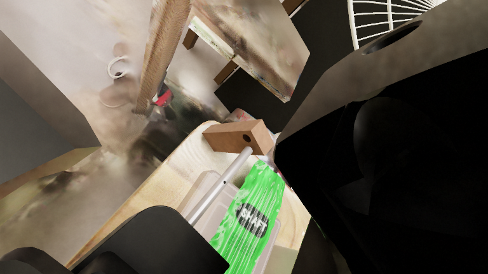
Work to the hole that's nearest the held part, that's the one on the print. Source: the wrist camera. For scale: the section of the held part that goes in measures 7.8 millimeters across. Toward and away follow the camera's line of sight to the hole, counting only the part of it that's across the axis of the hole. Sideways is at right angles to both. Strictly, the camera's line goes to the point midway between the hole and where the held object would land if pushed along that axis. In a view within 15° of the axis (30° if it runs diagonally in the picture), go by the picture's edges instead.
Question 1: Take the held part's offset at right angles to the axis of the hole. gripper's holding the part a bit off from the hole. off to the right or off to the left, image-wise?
to the right

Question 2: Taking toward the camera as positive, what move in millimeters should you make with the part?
2 mm

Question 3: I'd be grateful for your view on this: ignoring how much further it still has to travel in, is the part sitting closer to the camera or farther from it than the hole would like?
farther

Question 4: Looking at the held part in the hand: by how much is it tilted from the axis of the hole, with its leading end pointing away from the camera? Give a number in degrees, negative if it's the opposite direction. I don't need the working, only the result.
+5

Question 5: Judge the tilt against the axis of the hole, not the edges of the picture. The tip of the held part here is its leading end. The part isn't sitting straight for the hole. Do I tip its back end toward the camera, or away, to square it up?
Away

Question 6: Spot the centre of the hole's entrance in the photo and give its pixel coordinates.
(246, 138)

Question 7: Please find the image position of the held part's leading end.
(249, 148)

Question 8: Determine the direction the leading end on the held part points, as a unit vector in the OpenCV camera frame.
[0.53, -0.58, 0.61]

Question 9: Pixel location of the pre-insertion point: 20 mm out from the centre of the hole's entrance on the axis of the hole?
(232, 152)

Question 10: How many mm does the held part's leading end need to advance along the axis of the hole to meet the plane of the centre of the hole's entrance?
4 mm

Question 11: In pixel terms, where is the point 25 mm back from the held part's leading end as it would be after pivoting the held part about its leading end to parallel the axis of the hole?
(231, 168)

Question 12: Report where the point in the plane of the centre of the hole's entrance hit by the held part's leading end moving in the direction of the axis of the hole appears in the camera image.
(252, 145)
